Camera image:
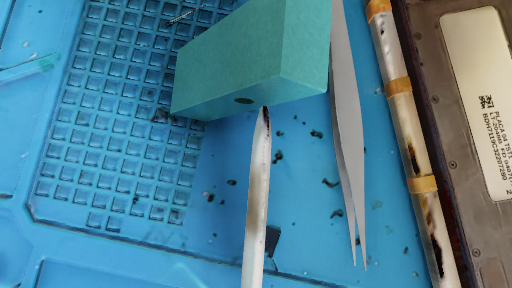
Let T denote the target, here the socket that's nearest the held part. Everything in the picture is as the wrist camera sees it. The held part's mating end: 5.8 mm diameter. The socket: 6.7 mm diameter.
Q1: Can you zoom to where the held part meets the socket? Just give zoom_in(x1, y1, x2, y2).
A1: zoom_in(220, 70, 340, 190)
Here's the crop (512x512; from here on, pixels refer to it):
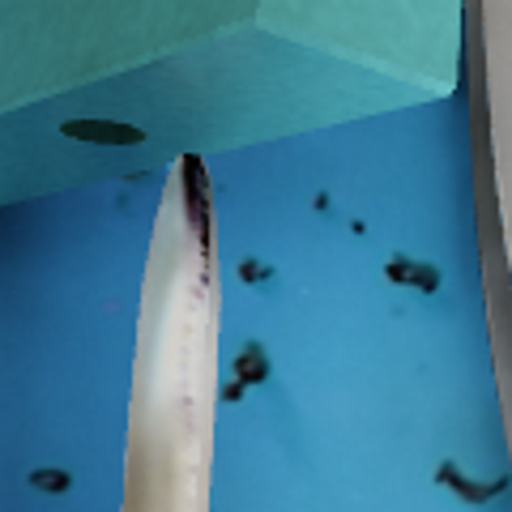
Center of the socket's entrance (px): (103, 132)
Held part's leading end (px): (190, 157)
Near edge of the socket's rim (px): (102, 120)
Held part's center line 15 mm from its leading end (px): (175, 360)
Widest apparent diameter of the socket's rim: 88 px
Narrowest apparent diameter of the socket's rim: 23 px
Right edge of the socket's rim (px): (147, 136)
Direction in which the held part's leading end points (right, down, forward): [0.08, -0.99, 0.14]
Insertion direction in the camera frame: [0.09, -0.99, 0.14]
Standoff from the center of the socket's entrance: 2 mm
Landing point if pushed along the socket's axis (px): (193, 127)
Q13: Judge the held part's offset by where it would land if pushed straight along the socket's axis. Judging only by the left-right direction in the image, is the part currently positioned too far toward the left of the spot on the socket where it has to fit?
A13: No
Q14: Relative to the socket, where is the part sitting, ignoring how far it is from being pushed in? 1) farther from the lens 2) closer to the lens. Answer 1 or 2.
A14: 2
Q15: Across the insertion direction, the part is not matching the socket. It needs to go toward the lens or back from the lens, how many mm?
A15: Back from the lens, 4 mm.
